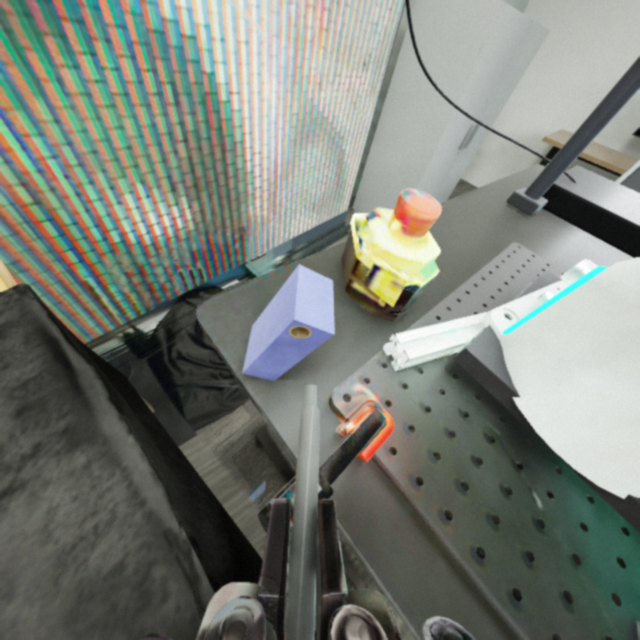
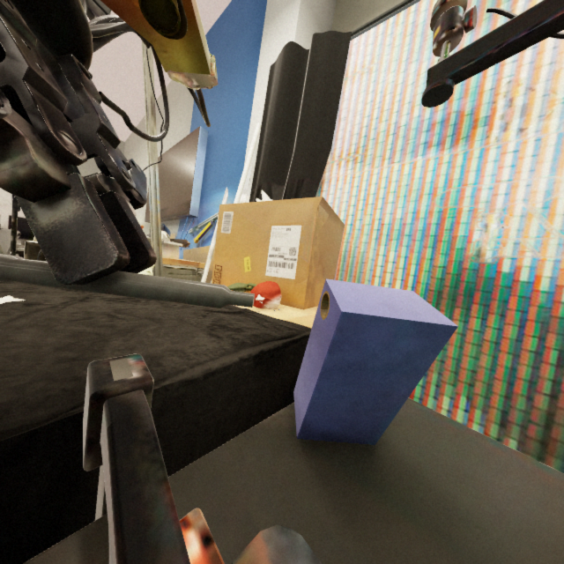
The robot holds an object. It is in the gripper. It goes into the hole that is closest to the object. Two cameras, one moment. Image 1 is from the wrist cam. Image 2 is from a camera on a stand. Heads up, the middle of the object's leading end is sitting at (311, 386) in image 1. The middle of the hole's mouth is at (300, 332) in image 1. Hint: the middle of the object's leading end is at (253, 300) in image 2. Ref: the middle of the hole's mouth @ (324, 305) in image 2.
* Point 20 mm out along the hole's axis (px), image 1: (298, 361)
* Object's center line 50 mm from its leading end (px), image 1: (305, 500)
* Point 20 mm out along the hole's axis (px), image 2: (284, 299)
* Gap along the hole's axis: 0.0338 m
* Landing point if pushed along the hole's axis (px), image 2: (329, 310)
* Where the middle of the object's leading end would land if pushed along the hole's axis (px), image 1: (313, 334)

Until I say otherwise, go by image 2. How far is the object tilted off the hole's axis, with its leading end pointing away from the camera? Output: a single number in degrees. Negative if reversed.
-0.9

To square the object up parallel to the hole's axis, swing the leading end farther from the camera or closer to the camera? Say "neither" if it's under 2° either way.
neither

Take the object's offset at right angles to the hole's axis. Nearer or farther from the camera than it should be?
nearer

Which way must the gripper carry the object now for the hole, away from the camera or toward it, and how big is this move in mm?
Away from the camera, 7.9 mm.
